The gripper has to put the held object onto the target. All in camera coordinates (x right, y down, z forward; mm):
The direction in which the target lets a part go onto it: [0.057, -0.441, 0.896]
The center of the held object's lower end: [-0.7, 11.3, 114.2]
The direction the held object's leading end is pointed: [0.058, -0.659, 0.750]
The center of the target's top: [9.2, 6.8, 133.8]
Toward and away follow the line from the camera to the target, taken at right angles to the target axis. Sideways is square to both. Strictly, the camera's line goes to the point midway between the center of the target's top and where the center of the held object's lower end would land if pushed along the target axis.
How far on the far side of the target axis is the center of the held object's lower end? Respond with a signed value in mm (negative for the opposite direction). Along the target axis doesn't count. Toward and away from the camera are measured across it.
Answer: -4
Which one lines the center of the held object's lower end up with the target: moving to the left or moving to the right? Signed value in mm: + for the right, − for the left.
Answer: +9
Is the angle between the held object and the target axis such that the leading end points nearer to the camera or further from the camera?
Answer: Nearer
